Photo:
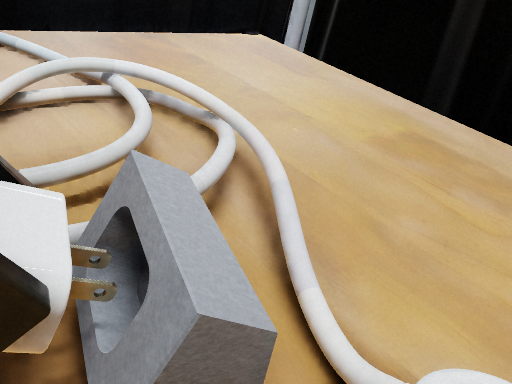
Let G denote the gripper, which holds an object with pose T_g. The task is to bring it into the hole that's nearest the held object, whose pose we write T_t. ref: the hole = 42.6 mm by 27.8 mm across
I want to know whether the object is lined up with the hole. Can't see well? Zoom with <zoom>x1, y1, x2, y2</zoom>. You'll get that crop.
<zoom>0, 94, 290, 384</zoom>
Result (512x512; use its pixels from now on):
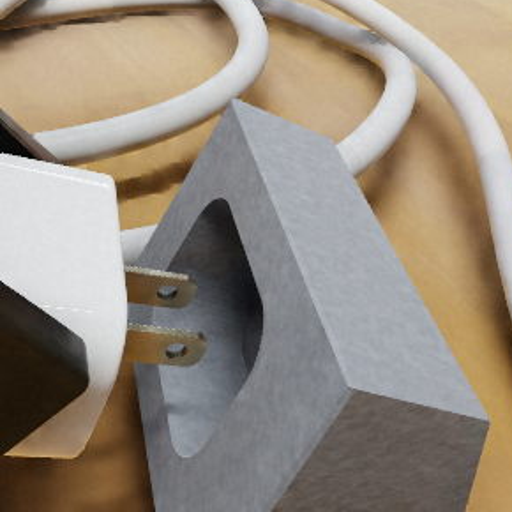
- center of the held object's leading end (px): (198, 321)
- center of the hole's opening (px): (201, 317)
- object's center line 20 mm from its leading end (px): (65, 304)
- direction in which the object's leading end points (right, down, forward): [0.82, 0.21, 0.53]
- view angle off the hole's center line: 67 deg
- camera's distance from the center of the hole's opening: 15.3 cm
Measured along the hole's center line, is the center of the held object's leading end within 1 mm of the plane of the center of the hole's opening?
yes
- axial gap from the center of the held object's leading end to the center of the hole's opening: 0 mm
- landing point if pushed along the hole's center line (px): (200, 322)
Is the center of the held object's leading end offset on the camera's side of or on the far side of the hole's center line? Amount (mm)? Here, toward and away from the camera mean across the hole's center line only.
0 mm
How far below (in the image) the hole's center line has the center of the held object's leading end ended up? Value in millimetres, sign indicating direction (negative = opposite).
1
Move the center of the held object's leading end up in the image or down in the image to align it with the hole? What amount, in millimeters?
up, 1 mm
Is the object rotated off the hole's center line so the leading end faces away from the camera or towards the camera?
towards
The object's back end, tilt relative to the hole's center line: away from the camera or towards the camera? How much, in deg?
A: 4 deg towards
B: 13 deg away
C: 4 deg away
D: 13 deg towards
C
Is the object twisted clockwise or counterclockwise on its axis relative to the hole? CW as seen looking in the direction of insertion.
clockwise
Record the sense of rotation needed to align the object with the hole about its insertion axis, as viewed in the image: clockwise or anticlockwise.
anticlockwise
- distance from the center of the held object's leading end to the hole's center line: 1 mm
